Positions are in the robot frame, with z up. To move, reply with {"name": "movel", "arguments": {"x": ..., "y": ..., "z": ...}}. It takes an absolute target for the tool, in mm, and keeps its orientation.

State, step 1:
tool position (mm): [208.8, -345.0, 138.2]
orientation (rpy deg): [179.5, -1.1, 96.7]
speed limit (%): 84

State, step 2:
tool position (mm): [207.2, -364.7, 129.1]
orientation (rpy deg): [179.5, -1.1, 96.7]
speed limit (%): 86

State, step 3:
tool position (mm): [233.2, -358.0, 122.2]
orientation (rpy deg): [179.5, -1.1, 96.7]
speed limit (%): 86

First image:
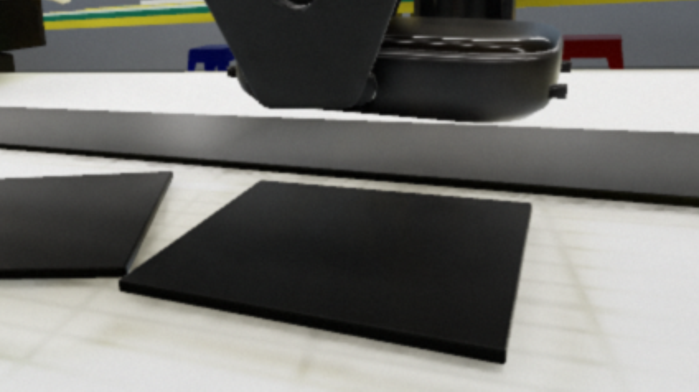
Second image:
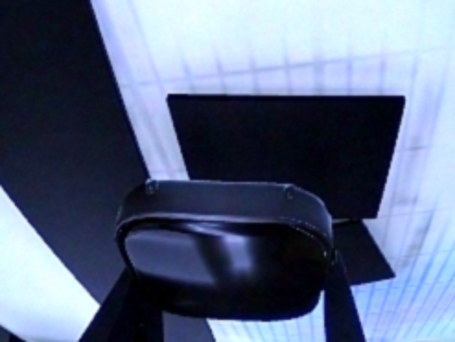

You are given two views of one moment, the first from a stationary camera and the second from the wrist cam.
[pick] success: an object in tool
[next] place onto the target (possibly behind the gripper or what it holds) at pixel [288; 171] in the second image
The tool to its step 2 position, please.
{"name": "movel", "arguments": {"x": 207.2, "y": -364.7, "z": 129.1}}
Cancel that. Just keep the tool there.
{"name": "movel", "arguments": {"x": 233.2, "y": -358.0, "z": 122.2}}
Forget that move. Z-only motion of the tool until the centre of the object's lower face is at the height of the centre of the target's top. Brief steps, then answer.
Now at [233.2, -358.0, 122.2]
Move by [0.0, 0.0, -21.1]
x: 233.2 + 0.0 = 233.2
y: -358.0 + 0.0 = -358.0
z: 122.2 - 21.1 = 101.1
Answer: {"name": "movel", "arguments": {"x": 233.2, "y": -358.0, "z": 101.1}}
